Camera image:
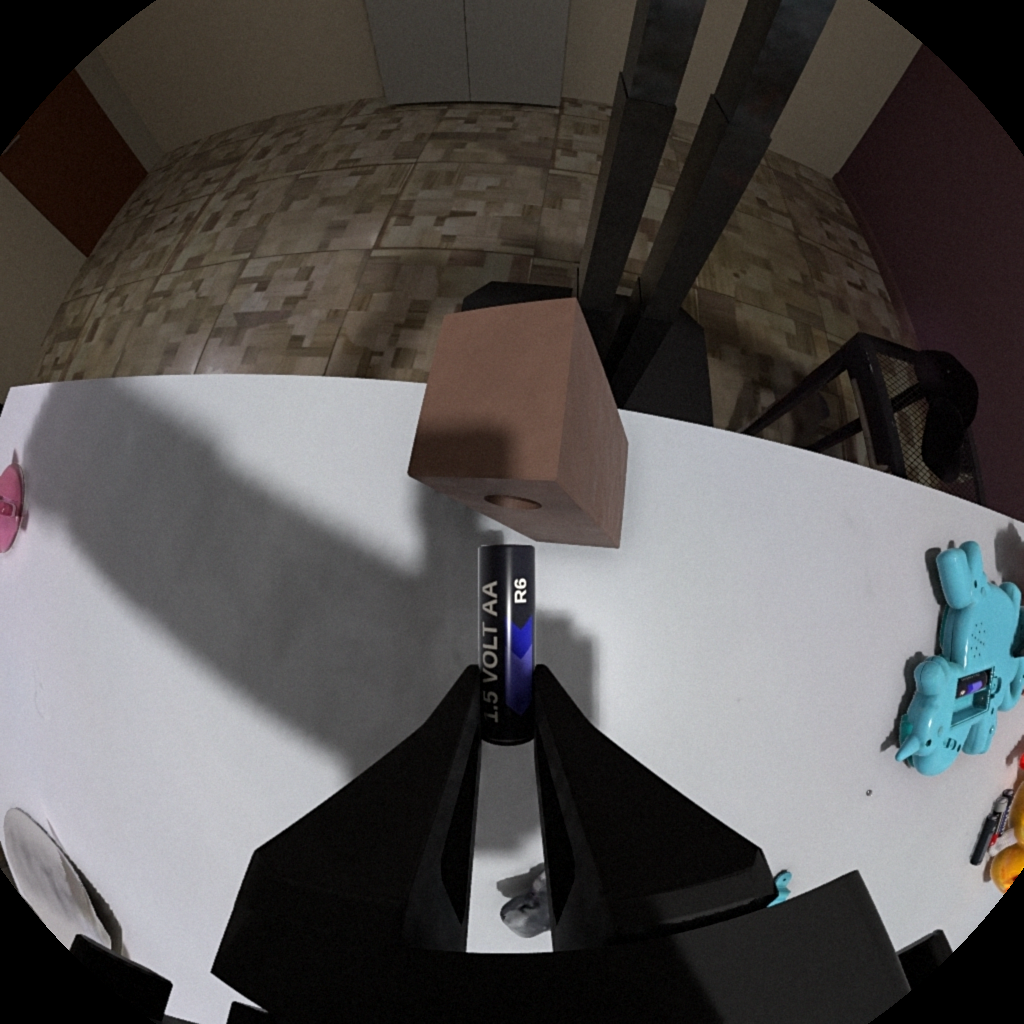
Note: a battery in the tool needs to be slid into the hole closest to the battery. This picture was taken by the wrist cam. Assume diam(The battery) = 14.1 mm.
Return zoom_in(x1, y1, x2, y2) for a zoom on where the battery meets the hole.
zoom_in(380, 390, 700, 710)
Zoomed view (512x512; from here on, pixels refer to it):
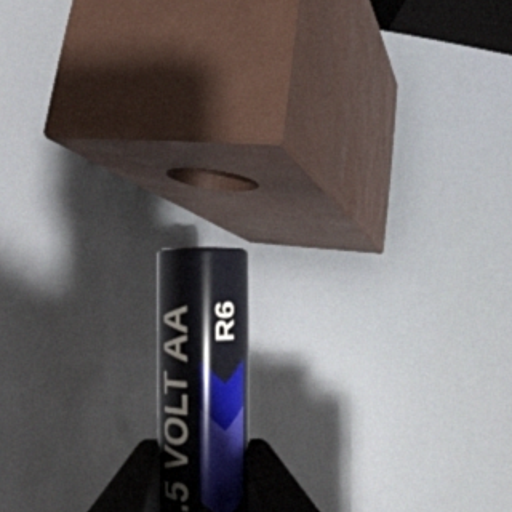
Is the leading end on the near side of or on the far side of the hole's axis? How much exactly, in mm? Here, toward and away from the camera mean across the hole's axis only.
0.5 mm to the far side
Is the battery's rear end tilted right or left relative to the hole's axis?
right
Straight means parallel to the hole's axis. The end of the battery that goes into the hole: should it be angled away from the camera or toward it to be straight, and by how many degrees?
Away from the camera, 2°
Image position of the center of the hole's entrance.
(212, 180)
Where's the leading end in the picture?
(202, 248)
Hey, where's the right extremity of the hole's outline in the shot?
(259, 186)
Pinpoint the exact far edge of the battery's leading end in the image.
(201, 251)
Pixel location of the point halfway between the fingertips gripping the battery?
(203, 467)
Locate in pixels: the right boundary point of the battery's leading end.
(248, 248)
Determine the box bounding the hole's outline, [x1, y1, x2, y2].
[165, 167, 259, 191]
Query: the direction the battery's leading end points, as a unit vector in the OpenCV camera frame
[0.00, -0.99, 0.14]
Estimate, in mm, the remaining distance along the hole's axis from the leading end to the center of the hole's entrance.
10.8 mm
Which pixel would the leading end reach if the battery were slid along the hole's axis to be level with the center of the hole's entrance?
(212, 180)
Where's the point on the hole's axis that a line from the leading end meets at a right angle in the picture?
(202, 248)
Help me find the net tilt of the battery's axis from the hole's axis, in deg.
9
